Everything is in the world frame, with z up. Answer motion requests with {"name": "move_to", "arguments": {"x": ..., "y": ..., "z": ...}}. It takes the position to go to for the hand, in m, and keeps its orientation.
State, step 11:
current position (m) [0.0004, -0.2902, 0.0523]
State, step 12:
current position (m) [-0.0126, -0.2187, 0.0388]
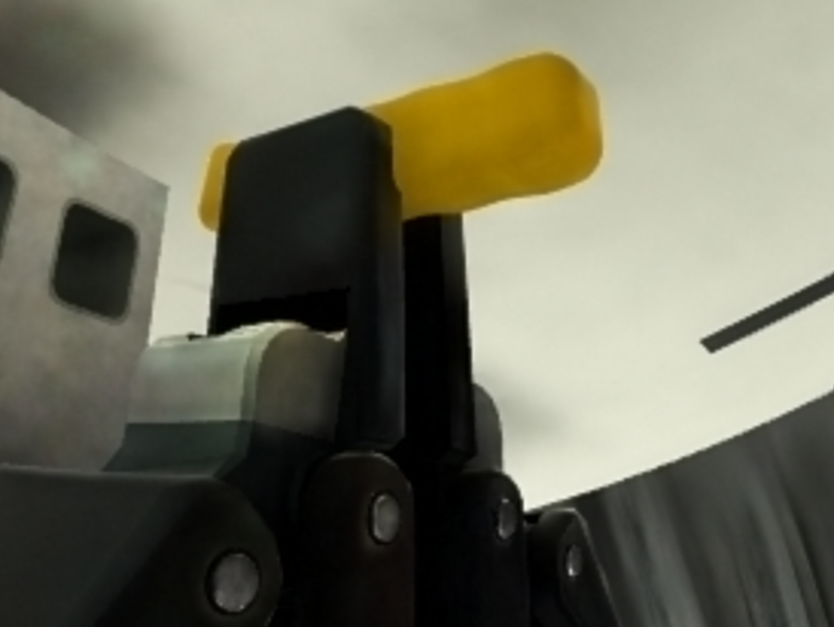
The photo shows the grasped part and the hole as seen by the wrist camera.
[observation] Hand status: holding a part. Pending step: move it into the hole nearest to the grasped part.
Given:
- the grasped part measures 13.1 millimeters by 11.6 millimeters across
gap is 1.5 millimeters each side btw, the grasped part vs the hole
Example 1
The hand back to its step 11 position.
{"name": "move_to", "arguments": {"x": 0.0004, "y": -0.2902, "z": 0.0523}}
